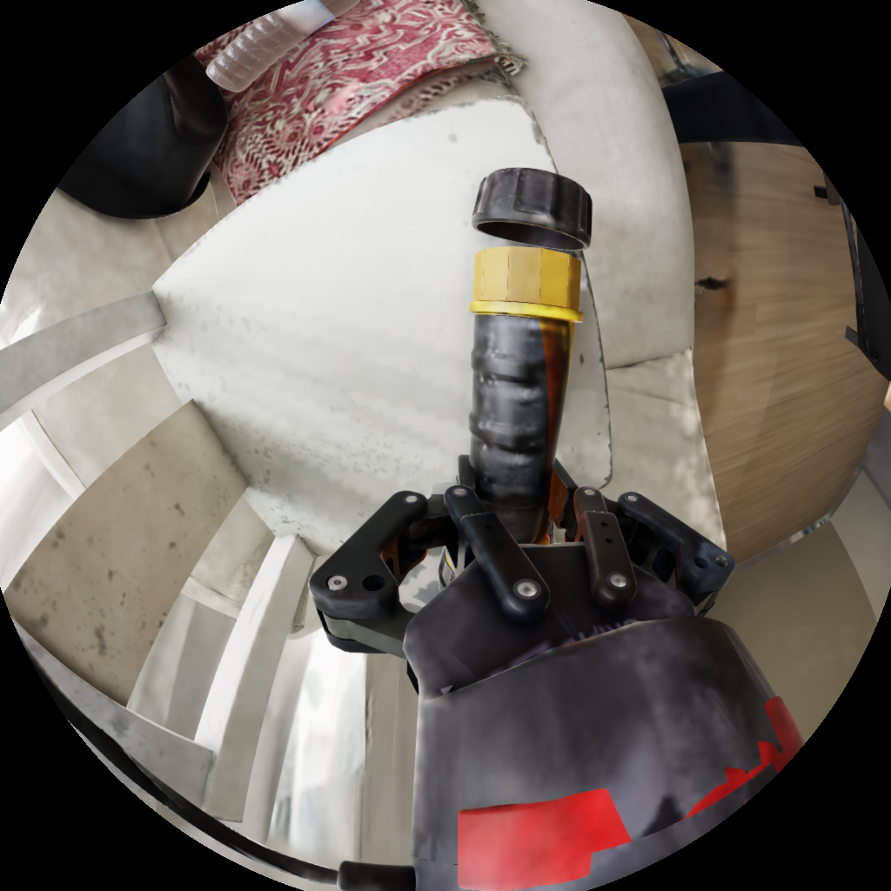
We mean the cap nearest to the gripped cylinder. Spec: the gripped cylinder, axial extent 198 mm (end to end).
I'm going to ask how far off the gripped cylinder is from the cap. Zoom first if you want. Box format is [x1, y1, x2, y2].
[270, 80, 710, 520]
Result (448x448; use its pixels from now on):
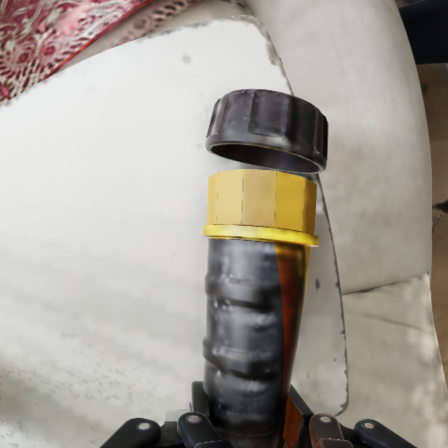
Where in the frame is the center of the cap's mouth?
[265, 158]
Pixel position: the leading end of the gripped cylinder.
[263, 181]
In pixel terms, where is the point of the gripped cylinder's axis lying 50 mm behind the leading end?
[256, 294]
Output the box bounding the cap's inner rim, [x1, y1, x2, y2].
[210, 144, 319, 172]
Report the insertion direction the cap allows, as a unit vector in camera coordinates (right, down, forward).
[0.12, -0.87, -0.48]
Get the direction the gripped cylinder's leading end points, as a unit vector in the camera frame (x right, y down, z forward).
[0.03, -0.92, -0.38]
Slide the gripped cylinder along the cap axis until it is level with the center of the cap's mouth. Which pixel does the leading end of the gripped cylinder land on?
[266, 158]
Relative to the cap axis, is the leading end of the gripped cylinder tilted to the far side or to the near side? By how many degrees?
Far side, 5 degrees
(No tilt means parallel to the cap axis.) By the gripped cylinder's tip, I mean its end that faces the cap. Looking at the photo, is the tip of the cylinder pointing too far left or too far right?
It's pointing too far left.
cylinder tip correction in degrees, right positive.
7
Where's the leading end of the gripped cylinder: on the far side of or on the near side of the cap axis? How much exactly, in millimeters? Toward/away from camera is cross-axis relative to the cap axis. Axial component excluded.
Can't tell exactly from this view: somewhere between 9.0 mm to the near side and 2.0 mm to the far side. I'd look again from closer, or from another side.
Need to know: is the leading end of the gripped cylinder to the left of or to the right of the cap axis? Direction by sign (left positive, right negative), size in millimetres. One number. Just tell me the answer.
-0.6
